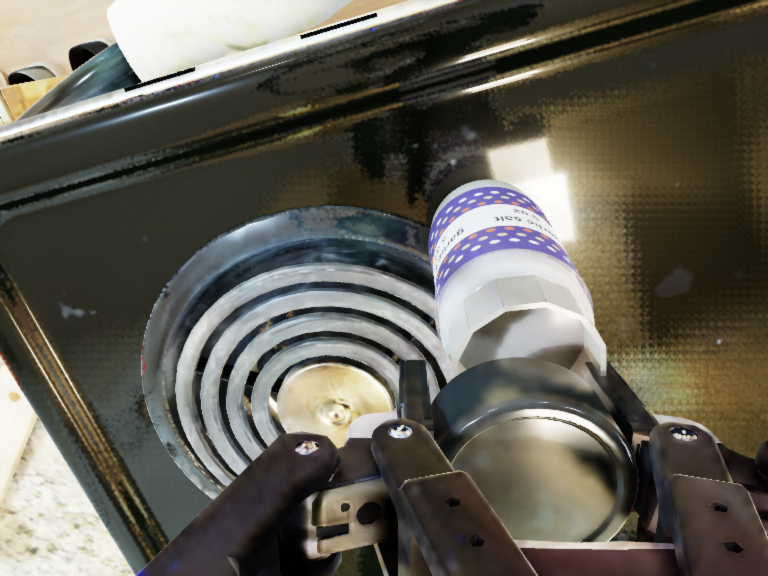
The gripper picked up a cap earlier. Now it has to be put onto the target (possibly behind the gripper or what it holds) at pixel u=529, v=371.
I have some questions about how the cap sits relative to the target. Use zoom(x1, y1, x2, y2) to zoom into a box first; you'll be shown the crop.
zoom(380, 220, 680, 520)
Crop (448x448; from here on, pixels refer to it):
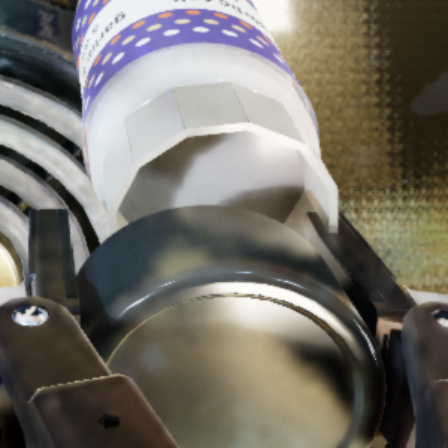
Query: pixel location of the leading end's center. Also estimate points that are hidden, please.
(199, 321)
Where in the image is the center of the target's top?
(222, 225)
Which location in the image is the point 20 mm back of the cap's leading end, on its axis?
(224, 402)
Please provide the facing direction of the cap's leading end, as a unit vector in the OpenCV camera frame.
[0.02, -0.35, 0.94]
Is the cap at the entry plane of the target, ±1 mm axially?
No
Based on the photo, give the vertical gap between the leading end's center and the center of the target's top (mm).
11 mm
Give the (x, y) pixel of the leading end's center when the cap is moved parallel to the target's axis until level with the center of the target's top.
(189, 282)
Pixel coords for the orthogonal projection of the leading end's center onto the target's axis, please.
(234, 262)
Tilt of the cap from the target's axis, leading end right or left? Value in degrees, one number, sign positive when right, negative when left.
-3
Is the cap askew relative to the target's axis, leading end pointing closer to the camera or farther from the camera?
Farther
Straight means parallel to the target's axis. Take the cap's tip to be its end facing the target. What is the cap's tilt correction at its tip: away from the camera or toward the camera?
The tip needs 3° toward the camera.
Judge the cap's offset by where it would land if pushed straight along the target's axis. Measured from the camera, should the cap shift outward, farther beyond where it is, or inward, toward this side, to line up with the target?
Inward
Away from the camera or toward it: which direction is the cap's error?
Away from the camera.
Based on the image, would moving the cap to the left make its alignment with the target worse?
Yes
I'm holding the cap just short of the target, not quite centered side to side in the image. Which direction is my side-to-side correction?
Rightward.
